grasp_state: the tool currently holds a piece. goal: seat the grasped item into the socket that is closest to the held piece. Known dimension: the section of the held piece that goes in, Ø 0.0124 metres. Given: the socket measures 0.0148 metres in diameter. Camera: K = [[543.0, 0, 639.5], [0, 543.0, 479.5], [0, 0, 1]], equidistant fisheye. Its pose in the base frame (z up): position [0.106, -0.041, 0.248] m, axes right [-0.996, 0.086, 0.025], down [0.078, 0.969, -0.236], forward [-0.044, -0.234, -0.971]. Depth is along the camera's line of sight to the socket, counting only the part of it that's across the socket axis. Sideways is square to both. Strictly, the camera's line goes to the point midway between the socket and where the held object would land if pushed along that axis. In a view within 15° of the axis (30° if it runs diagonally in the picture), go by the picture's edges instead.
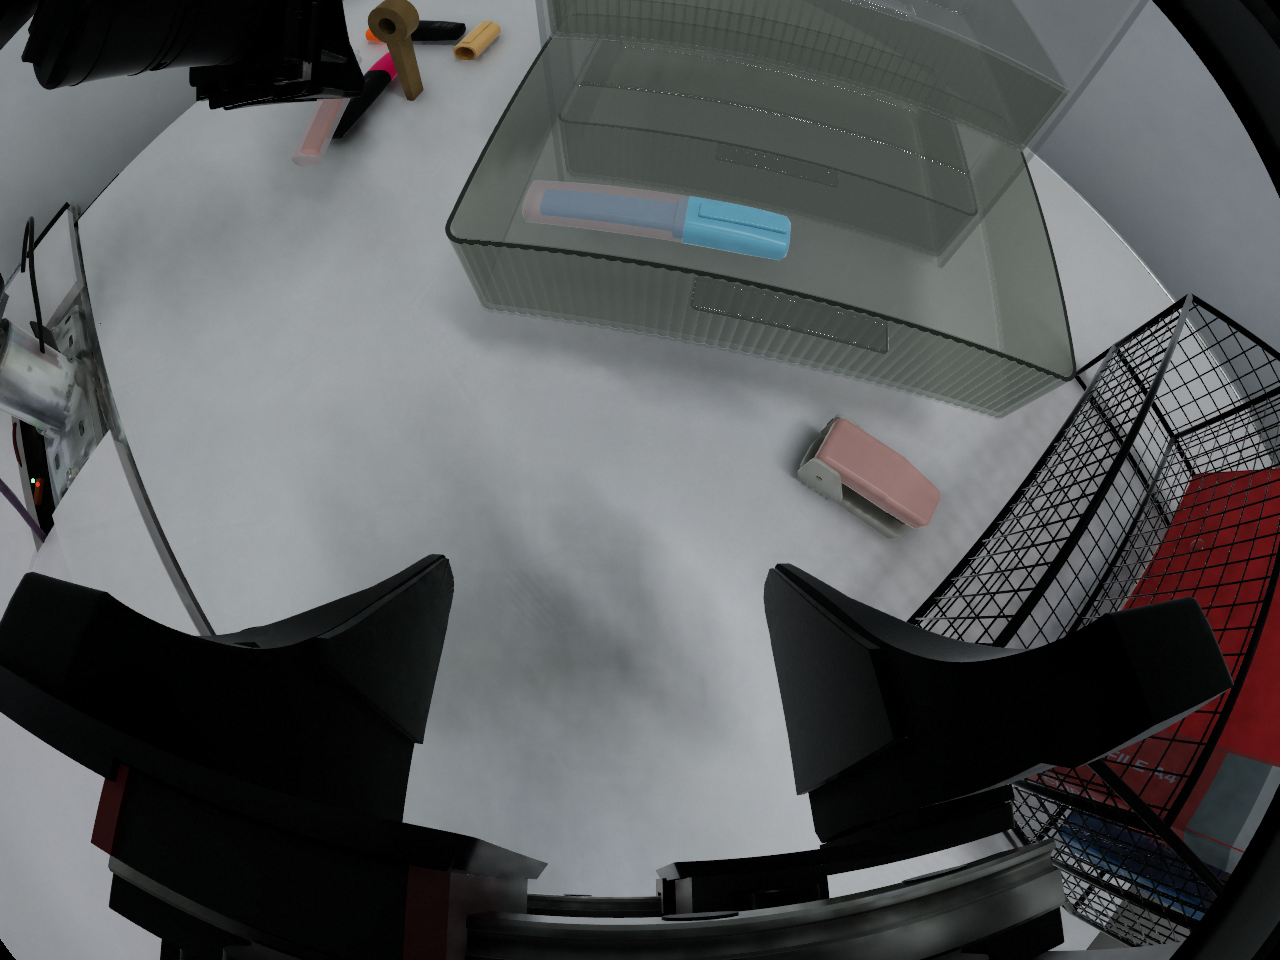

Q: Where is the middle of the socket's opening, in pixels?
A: [387, 26]
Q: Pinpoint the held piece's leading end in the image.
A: [358, 49]
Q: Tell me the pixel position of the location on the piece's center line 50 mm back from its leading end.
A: [328, 108]
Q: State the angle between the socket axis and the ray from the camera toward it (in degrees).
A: 48°
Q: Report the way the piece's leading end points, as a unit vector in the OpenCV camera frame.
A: [0.21, -0.98, -0.03]
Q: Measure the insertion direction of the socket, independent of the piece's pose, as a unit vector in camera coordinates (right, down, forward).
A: [0.32, -0.92, 0.23]
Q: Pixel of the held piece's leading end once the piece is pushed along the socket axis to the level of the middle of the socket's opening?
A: [387, 23]
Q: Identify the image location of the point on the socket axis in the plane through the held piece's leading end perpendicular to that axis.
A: [357, 52]
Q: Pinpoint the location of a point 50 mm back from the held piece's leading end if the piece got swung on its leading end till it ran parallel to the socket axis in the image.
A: [312, 96]
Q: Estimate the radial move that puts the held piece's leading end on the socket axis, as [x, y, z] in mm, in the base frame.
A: [1.3, -0.6, -2.6]
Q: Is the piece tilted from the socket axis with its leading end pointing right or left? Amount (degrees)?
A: Left, 16°
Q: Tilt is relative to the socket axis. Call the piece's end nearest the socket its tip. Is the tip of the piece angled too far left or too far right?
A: Too far left
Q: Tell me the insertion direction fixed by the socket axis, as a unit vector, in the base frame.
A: [-0.40, -0.92, 0.00]
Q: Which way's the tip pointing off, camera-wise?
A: Toward the camera.
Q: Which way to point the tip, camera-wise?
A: Away from the camera.
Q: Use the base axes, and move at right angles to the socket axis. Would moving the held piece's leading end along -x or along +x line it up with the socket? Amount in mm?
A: +x, 1.3 mm
